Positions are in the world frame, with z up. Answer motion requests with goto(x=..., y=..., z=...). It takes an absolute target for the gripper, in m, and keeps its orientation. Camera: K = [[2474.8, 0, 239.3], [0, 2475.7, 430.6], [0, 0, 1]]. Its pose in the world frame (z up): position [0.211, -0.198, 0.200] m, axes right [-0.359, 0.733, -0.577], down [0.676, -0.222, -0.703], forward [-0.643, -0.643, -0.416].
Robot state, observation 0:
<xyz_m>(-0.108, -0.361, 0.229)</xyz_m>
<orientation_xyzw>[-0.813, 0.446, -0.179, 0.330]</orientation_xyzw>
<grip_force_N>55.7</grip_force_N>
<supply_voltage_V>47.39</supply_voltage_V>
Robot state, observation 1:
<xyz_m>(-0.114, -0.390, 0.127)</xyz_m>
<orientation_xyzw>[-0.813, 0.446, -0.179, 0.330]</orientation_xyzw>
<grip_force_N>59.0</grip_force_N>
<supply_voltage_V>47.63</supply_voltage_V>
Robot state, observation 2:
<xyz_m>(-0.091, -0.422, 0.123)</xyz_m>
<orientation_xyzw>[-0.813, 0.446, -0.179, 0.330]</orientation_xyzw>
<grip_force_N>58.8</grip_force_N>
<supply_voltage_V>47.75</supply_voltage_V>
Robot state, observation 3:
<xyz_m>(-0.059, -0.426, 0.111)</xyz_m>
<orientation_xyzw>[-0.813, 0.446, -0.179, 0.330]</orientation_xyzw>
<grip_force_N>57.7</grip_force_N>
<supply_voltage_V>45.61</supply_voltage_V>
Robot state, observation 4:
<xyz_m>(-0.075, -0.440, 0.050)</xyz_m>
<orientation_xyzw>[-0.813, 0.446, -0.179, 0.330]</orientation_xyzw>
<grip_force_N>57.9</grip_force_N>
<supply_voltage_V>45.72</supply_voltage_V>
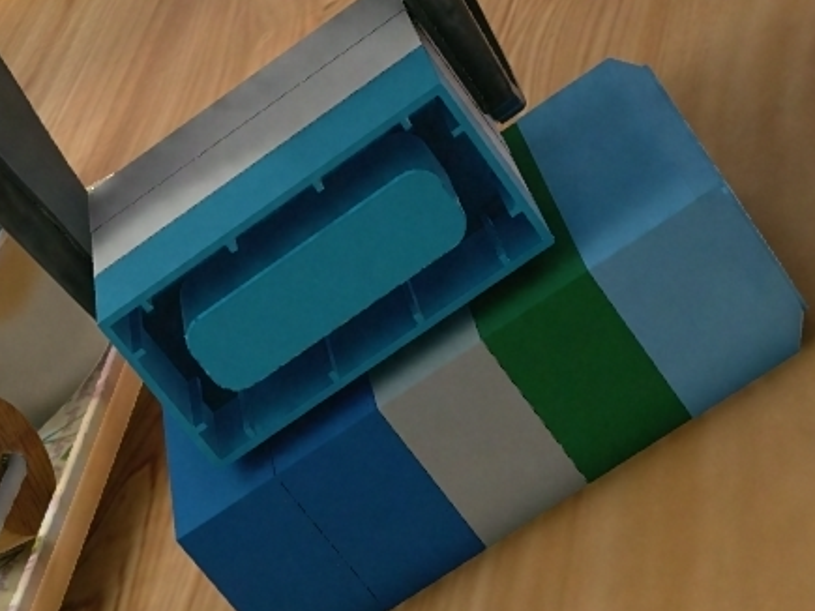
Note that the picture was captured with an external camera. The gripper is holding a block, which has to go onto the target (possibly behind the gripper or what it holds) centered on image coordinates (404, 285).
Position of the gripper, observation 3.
(-0.059, -0.426, 0.111)

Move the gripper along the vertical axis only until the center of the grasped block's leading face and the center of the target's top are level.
goto(x=-0.075, y=-0.440, z=0.047)

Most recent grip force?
57.9 N
